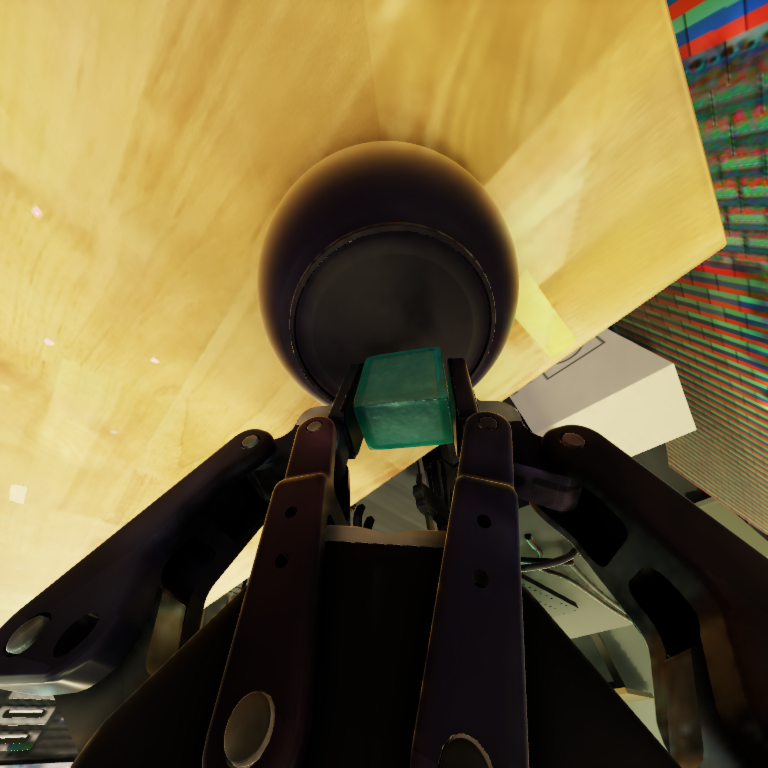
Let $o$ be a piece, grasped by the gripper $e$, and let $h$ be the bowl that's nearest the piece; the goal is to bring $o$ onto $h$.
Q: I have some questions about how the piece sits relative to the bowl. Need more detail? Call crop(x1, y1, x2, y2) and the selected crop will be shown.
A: crop(140, 130, 470, 460)
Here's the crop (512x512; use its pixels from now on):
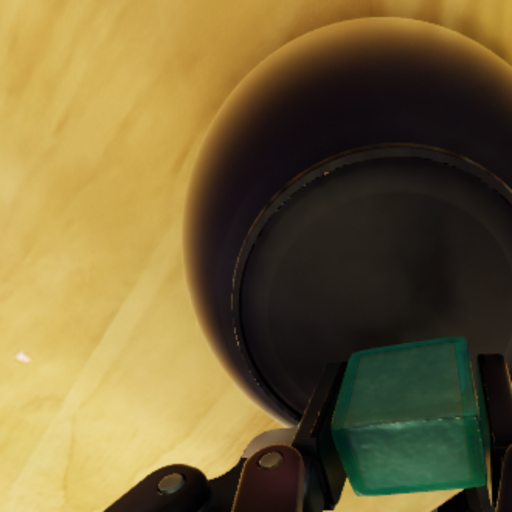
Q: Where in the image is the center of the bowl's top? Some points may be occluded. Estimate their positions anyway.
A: [393, 327]
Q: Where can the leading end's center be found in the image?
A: [414, 378]
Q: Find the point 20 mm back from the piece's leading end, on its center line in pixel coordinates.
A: [412, 420]
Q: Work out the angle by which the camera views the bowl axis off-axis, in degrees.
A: 26.1 degrees
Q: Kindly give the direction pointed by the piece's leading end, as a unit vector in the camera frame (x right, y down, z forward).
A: [0.10, -0.58, 0.80]
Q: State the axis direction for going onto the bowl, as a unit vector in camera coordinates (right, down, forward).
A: [-0.05, -0.57, 0.82]
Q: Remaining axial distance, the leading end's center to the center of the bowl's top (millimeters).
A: 22.1 mm
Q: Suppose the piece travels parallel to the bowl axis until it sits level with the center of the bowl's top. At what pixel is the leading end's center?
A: [407, 343]
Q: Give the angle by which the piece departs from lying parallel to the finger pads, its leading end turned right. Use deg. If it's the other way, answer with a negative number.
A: -0.8
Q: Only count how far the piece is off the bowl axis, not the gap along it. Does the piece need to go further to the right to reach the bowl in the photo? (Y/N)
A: N
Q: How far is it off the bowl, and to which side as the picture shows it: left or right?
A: 3.6 mm to the right
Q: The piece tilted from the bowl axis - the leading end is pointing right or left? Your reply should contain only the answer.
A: right
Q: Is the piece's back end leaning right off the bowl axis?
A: no
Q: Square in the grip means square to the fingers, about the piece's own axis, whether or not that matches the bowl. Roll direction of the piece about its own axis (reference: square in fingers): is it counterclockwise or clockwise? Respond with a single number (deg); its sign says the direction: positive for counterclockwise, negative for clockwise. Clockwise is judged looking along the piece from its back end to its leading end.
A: 6.0
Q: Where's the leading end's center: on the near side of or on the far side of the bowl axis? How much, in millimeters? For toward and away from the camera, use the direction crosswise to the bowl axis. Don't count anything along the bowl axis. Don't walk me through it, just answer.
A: far side, 7.0 mm
